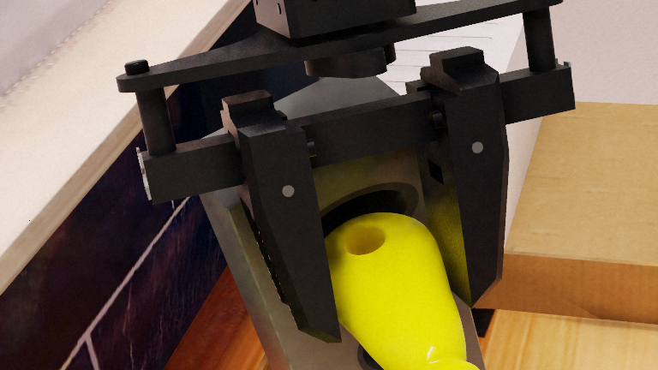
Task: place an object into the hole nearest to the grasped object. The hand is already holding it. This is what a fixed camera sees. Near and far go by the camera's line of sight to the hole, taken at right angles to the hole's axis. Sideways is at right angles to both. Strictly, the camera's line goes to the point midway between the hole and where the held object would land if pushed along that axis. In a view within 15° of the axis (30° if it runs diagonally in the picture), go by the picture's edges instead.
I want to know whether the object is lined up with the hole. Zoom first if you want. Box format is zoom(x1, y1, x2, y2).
zoom(250, 110, 510, 370)
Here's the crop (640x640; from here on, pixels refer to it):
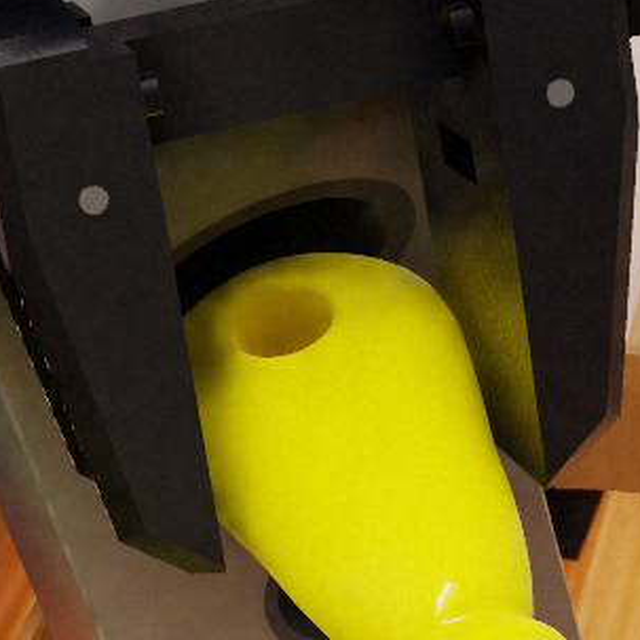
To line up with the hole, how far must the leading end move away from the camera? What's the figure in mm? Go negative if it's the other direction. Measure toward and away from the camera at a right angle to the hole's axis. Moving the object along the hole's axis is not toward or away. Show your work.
Leading end at (254, 285), hole at (250, 291)
Gap along the axis ≈ 1.6 mm
Pushed straight in, it lands at (247, 278)
Its miss has a component of 11.6 px toward the camera
Scale that way ≈ 7.37 px/mm
Offset = 11.6 / 7.37 = 1.6 mm
So: 1.6
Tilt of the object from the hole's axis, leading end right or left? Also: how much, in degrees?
right, 11 degrees
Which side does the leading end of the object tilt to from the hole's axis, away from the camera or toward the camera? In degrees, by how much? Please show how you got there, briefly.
Leading end at (254, 285)
30 mm back along its center line: (366, 488)
If it were straight, that would be at (393, 432)
The difference has a component of 27.7 px away from the camera
At about 7.53 px/mm, that's 27.7 / 7.53 = 3.7 mm
Its rear end leans asin(3.7 / 30) = 7° that way, so its leading end points toward the camera
So: toward, 7 degrees
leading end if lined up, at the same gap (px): (257, 298)
